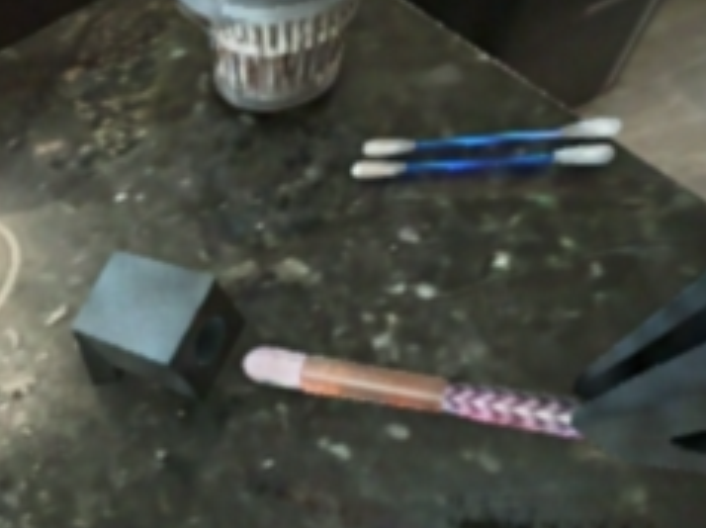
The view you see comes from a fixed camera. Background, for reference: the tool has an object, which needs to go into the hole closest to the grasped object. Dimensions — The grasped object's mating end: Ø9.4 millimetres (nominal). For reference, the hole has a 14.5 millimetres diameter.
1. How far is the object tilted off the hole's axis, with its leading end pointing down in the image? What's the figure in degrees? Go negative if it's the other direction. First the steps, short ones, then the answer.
Leading end at (245, 362)
50 mm back along its center line: (462, 398)
If it were straight, that would be at (447, 431)
The difference has a component of 36.6 px up in the image
At about 4.48 px/mm, that's 36.6 / 4.48 = 8.2 mm
Its tail end leans asin(8.2 / 50) = 9° that way, so its leading end points down in the image
Final answer: +9
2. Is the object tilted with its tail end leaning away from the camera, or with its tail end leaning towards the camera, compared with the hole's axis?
away
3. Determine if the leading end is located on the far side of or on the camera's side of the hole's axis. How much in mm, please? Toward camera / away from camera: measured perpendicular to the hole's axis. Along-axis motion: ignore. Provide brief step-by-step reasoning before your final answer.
Leading end at (245, 362), hole at (209, 340)
Gap along the axis ≈ 13.0 mm
Pushed straight in, it lands at (204, 348)
Its miss has a component of 2.5 px towards the camera
Scale that way ≈ 1.79 px/mm
Offset = 2.5 / 1.79 = 1.4 mm
Final answer: 1.4 mm to the camera's side
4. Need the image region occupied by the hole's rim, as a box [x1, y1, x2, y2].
[194, 316, 224, 364]
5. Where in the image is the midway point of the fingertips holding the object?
(594, 419)
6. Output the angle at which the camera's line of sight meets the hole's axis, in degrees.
61
